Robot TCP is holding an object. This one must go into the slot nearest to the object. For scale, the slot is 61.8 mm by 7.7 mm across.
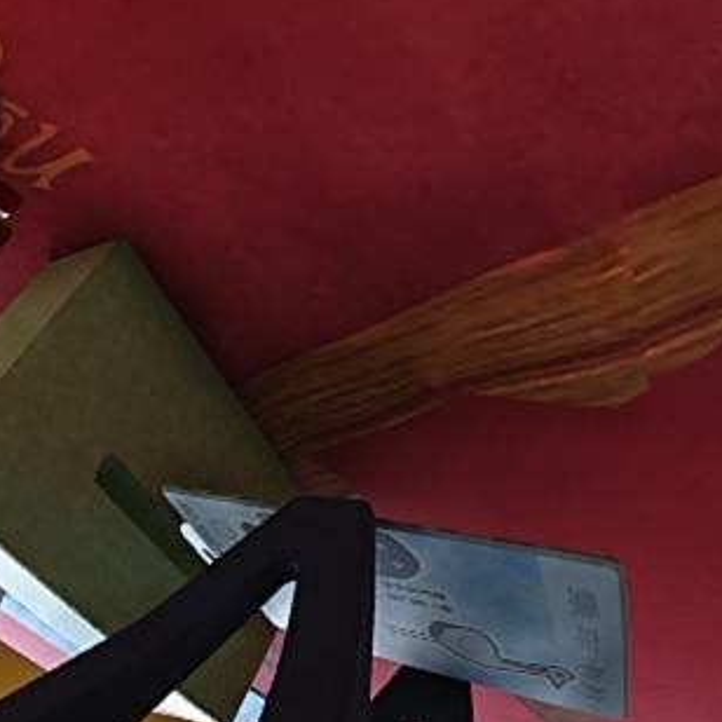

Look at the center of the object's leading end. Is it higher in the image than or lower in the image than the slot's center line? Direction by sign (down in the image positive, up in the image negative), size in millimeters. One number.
+0.6
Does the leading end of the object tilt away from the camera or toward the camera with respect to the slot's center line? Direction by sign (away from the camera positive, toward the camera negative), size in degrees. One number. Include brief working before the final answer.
If it were straight, the object would be seen about 47° from end-on
It's seen about 47° from end-on
Its rear end leans 47 - 47 = 0°
Answer: 0
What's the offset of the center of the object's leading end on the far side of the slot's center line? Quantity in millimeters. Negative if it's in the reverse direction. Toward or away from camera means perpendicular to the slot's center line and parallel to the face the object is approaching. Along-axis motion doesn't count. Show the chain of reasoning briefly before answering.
Leading end at (204, 557), slot at (182, 551)
Gap along the axis ≈ 1.1 mm
Pushed straight in, it lands at (200, 556)
Its miss has a component of 19.3 px away from the camera
Scale that way ≈ 2.98 px/mm
Offset = 19.3 / 2.98 = 6.5 mm
Answer: +6.5
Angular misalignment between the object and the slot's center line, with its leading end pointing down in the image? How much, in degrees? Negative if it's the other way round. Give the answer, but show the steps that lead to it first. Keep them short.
Leading end at (204, 557)
50 mm back along its center line: (391, 602)
If it were straight, that would be at (396, 585)
The difference has a component of 17.8 px down in the image
At about 5.25 px/mm, that's 17.8 / 5.25 = 3.4 mm
Its rear end leans asin(3.4 / 50) = 4° that way, so its leading end points up in the image
Answer: -4
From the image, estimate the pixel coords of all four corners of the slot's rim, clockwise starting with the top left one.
(110, 449), (253, 606), (240, 631), (91, 478)
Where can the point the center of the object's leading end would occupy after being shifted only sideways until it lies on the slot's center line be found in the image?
(185, 551)
